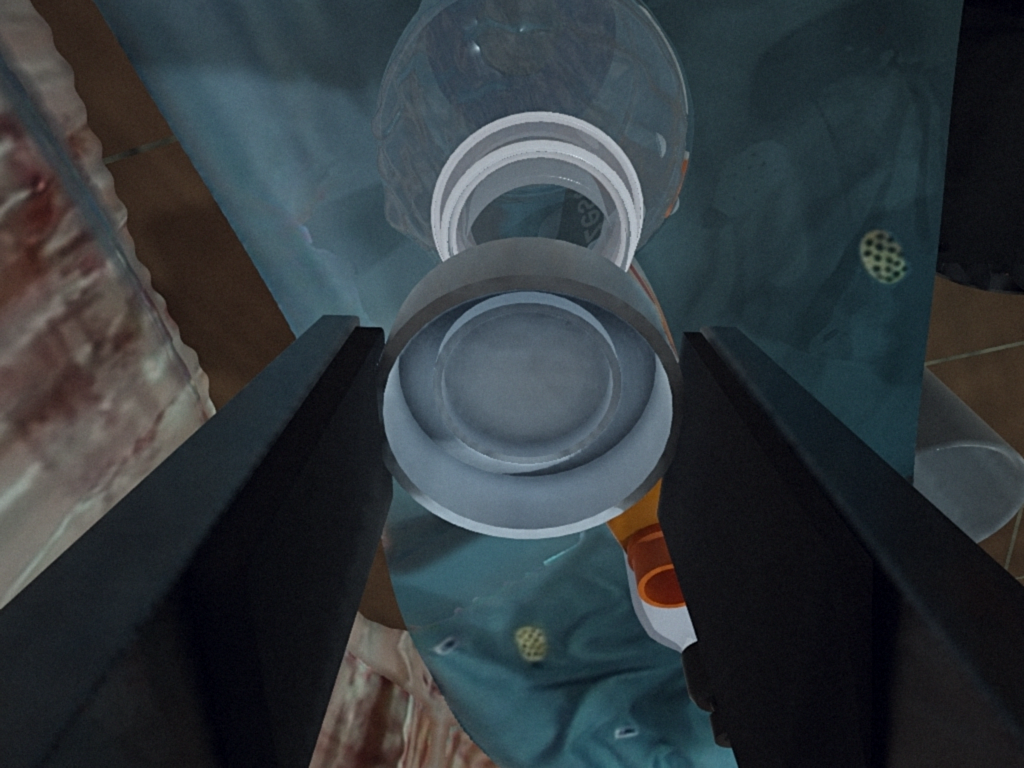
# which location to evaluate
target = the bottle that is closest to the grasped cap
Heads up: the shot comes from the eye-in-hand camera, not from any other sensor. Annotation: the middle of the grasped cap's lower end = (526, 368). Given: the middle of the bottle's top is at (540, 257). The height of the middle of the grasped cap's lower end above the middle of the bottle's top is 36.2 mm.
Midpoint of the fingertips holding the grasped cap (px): (526, 419)
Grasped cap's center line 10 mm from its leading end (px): (527, 412)
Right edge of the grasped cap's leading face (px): (665, 359)
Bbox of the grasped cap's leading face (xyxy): [388, 234, 664, 475]
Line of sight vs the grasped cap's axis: 30°
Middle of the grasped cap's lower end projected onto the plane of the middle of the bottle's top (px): (521, 243)
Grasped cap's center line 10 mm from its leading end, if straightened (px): (528, 419)

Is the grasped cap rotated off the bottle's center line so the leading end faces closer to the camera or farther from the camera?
Farther

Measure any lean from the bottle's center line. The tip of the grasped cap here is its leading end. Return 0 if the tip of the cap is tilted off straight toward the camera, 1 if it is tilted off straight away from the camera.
1

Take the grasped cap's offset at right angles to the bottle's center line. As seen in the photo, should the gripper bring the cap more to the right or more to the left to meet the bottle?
It should bring it more to the right.

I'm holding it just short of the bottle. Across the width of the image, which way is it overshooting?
To the left.

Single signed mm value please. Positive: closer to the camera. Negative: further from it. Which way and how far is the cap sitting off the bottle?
2.8

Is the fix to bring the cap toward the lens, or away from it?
Away from the lens, 2.8 mm.
